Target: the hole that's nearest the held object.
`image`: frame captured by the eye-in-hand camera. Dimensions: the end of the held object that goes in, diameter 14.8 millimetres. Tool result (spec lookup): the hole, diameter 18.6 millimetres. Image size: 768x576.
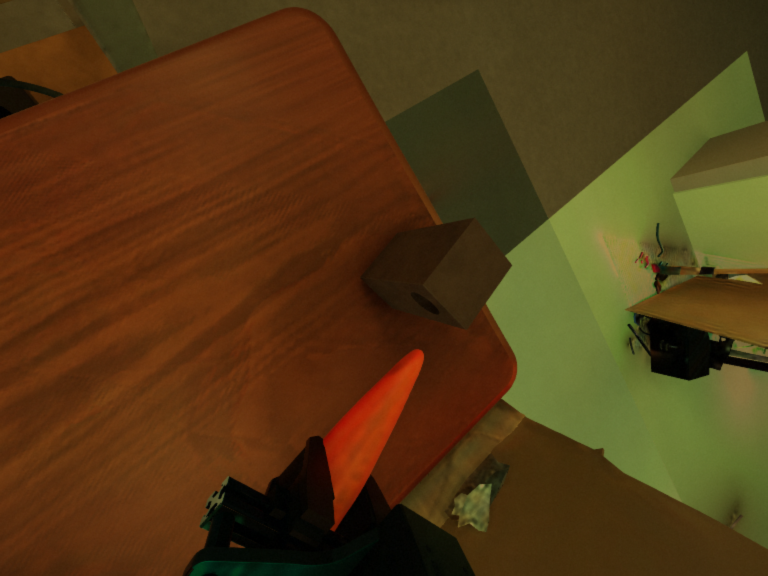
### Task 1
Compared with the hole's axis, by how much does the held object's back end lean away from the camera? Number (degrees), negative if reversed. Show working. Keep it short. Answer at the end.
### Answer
If it were straight, the held object would be seen about 82° from end-on
It's seen about 81° from end-on
Its back end leans 82 - 81 = 1° towards the camera, so its leading end points away from the camera
=> -1
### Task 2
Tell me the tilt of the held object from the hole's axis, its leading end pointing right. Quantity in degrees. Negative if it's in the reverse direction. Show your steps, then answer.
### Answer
Leading end at [421, 350]
50 mm back along its center line: [359, 436]
If it were straight, that would be at [359, 435]
The difference has a component of 0.8 px right
At about 2.18 px/mm, that's 0.8 / 2.18 = 0.4 mm
Its back end leans asin(0.4 / 50) = 0° that way
=> 0
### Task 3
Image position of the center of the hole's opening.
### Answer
[424, 303]
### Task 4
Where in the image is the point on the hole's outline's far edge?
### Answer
[422, 307]
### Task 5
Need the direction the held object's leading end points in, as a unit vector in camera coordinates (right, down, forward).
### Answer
[0.61, -0.76, 0.24]
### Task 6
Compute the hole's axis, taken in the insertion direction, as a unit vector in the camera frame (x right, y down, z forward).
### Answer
[0.61, -0.76, 0.22]
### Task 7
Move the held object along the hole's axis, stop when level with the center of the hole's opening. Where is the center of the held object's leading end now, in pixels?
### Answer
[445, 317]
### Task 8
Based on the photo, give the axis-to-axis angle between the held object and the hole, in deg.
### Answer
1
